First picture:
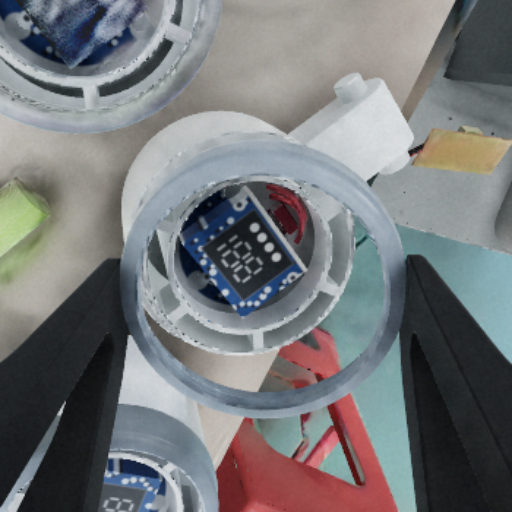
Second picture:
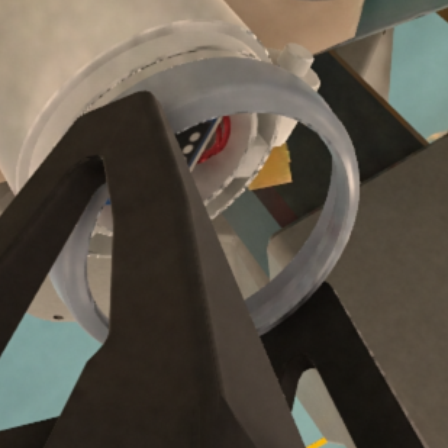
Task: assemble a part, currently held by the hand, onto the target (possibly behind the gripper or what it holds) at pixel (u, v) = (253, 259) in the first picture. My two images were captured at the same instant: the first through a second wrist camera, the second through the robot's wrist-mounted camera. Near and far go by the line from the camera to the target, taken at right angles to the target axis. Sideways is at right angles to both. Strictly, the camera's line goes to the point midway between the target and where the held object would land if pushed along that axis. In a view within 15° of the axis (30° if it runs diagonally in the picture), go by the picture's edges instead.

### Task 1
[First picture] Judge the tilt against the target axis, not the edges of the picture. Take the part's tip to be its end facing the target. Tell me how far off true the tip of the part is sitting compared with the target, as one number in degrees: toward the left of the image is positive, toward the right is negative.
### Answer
-16.3°
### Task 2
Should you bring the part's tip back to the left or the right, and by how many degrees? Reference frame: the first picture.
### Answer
The left, 16.3°
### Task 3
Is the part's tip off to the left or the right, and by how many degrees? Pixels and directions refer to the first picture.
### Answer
The right, 16.3°
